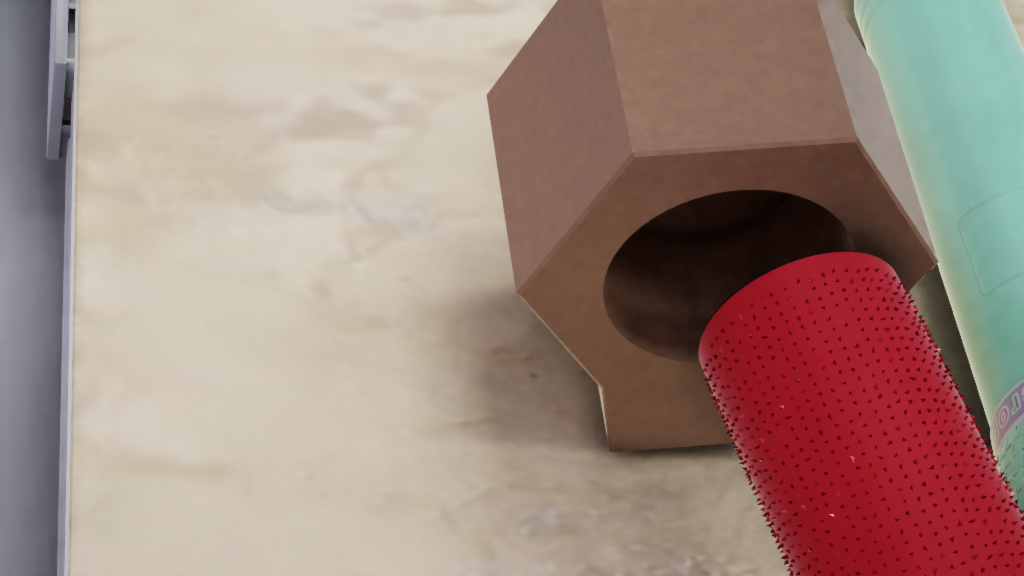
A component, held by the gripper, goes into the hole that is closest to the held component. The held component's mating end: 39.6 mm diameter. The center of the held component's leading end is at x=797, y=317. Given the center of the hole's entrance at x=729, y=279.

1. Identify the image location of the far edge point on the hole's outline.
x=749, y=357
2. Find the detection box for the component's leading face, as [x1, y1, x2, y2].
[696, 247, 897, 384]
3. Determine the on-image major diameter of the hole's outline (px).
256
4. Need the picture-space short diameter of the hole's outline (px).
166
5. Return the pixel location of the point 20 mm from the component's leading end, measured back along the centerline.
x=840, y=407
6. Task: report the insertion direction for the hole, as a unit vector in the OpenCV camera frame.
[-0.11, -0.74, 0.67]
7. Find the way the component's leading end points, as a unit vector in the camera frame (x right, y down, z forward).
[-0.30, -0.76, 0.58]
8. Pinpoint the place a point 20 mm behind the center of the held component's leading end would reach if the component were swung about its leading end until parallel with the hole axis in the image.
x=819, y=405
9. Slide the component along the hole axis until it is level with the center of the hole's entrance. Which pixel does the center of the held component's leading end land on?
x=790, y=292
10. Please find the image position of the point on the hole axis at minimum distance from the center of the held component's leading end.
x=735, y=305
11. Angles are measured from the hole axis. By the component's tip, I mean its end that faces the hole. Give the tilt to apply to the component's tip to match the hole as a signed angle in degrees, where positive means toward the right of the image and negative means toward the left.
+10°
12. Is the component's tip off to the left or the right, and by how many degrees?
The left, 10°
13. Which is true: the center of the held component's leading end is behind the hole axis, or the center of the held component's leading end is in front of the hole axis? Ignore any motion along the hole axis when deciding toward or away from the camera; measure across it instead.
behind
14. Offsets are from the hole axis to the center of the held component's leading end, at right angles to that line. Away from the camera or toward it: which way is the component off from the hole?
away
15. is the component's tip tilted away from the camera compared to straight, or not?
no
